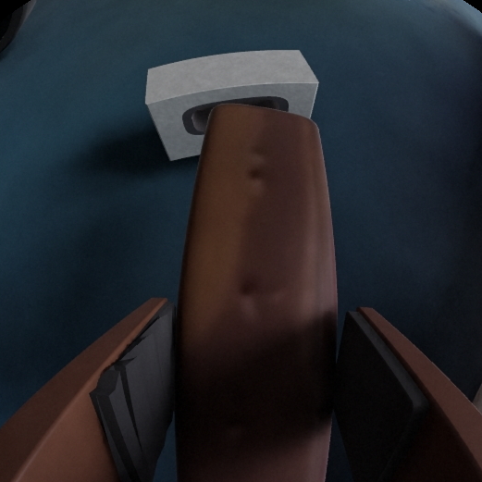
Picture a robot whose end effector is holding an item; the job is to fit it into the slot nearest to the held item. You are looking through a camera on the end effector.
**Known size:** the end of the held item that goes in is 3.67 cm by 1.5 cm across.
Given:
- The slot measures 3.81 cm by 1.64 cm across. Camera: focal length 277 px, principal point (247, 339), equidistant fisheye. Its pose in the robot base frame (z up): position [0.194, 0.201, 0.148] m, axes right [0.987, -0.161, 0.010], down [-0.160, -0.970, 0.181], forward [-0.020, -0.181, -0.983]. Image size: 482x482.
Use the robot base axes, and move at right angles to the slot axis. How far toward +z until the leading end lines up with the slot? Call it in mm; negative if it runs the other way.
-20.2
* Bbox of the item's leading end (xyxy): [214, 100, 312, 134]
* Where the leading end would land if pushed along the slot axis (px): (250, 78)
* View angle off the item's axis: 43°
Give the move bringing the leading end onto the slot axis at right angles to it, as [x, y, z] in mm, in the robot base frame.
[-6.7, -4.6, -20.2]
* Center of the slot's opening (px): (236, 115)
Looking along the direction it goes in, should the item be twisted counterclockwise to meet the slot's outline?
Yes.
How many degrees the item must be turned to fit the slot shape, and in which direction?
11° counterclockwise
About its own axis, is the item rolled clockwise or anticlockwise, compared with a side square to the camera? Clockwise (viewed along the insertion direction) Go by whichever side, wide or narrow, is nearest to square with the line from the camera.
Clockwise
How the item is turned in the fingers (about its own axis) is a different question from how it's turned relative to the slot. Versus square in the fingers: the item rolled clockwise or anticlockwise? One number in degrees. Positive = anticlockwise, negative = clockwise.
-12
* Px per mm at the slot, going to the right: 2.3
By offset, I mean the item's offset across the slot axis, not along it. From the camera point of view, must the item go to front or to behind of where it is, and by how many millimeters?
To behind, 19.4 mm
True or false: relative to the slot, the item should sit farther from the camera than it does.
True
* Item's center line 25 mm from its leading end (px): (262, 173)
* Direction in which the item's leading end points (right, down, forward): [0.04, -1.00, 0.01]
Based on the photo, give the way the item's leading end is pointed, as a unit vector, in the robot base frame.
[0.20, 0.96, -0.19]
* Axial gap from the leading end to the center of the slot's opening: 26.2 mm
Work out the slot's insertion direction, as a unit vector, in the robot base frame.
[0.00, 0.98, -0.22]
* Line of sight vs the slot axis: 42°
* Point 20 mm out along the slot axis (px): (243, 145)
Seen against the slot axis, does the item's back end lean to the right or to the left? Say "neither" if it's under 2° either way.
Left
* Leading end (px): (263, 117)
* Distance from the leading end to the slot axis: 21.7 mm
